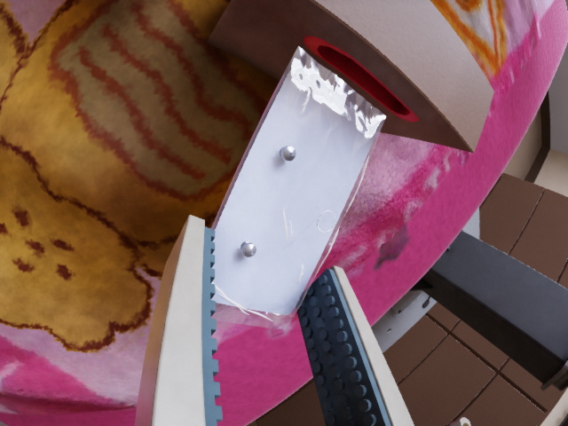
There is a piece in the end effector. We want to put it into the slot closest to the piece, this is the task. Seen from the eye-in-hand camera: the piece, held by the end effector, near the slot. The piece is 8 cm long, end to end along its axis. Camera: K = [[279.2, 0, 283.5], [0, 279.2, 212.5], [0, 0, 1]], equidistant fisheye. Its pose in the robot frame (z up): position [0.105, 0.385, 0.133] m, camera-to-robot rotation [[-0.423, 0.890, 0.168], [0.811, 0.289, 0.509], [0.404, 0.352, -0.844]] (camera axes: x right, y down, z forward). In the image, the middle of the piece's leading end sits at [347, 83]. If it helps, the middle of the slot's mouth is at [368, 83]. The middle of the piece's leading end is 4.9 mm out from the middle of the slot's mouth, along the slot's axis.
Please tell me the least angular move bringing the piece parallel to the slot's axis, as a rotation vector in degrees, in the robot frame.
[0, 5, 3]
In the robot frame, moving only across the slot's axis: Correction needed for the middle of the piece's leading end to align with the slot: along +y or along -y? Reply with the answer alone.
+y
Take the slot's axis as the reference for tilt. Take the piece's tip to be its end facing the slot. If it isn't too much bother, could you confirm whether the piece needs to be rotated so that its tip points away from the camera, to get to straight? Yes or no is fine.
No
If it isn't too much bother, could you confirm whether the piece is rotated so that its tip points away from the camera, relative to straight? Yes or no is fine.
Yes
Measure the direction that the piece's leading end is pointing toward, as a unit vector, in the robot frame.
[-0.99, 0.05, -0.09]
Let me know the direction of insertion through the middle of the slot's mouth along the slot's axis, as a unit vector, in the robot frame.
[-1.00, 0.00, 0.00]
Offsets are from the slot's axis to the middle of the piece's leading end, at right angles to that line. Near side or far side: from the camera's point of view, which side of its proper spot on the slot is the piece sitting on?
Near side
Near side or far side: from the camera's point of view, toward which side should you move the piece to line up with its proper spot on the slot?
Far side
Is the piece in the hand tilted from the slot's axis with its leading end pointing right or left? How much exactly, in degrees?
Left, 1°
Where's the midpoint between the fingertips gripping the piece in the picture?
[259, 271]
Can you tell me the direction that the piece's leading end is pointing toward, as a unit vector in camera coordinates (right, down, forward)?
[0.42, -0.90, -0.07]
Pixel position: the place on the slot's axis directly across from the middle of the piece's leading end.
[362, 95]
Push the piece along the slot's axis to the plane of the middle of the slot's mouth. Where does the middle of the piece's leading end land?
[353, 69]
